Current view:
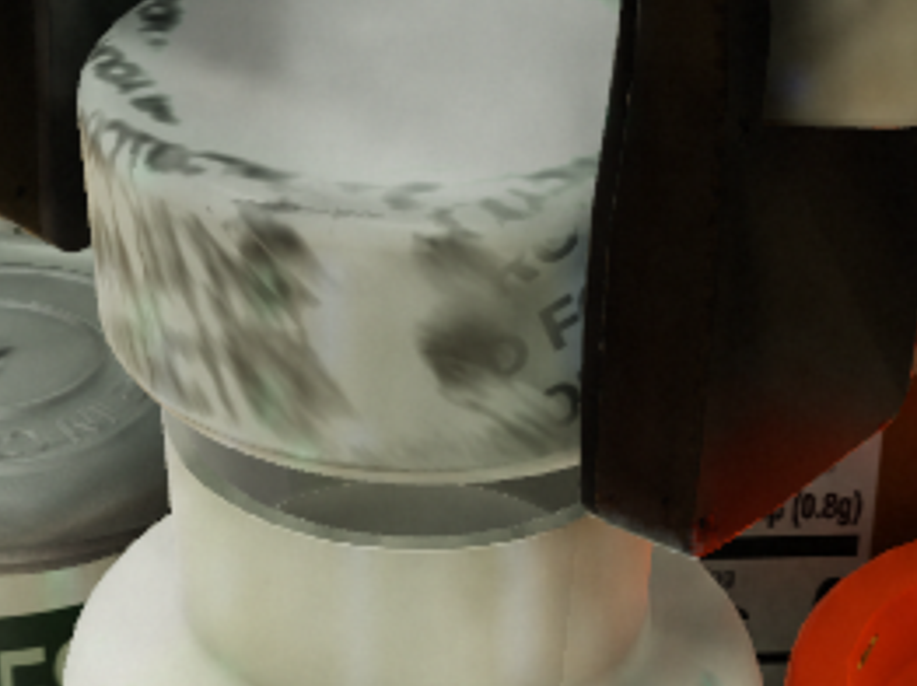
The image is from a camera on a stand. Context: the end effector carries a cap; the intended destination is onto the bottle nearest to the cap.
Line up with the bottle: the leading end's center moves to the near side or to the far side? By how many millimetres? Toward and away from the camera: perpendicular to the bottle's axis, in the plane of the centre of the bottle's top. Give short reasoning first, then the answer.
Leading end at [419, 313], bottle at [412, 401]
Gap along the axis ≈ 7.9 mm
Pushed straight on, it lands at [418, 425]
Its miss has a component of 24.0 px to the near side
Scale that way ≈ 8.73 px/mm
Offset = 24.0 / 8.73 = 2.7 mm
=> 2.7 mm to the far side
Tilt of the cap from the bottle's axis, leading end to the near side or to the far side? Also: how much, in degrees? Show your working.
If it were straight, the cap would be seen about 60° from end-on
It's seen about 59° from end-on
Its rear end leans 60 - 59 = 1° to the near side, so its leading end points to the far side
=> 1° to the far side
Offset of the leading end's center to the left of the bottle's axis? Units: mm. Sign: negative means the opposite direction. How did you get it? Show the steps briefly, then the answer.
Leading end at [419, 313], bottle at [412, 401]
Gap along the axis ≈ 7.9 mm
Pushed straight on, it lands at [418, 425]
Its miss has a component of 6.8 px right
Scale that way ≈ 16.21 px/mm
Offset = 6.8 / 16.21 = 0.4 mm
=> -0.4
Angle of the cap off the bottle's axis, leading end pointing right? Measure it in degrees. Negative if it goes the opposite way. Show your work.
Leading end at [419, 313]
10 mm back along its center line: [418, 166]
If it were straight, that would be at [420, 164]
The difference has a component of 1.7 px left
At about 17.18 px/mm, that's 1.7 / 17.18 = 0.1 mm
Its rear end leans asin(0.1 / 10) = 1° that way, so its leading end points right
=> 1
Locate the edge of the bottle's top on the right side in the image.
[668, 405]
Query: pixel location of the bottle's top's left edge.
[160, 397]
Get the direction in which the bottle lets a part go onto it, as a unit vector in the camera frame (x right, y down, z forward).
[0.03, 0.91, 0.41]
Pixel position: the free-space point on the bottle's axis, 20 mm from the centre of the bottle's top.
[413, 112]
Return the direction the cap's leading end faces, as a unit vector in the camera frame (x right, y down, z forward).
[0.04, 0.90, 0.43]
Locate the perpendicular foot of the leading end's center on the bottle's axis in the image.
[412, 290]
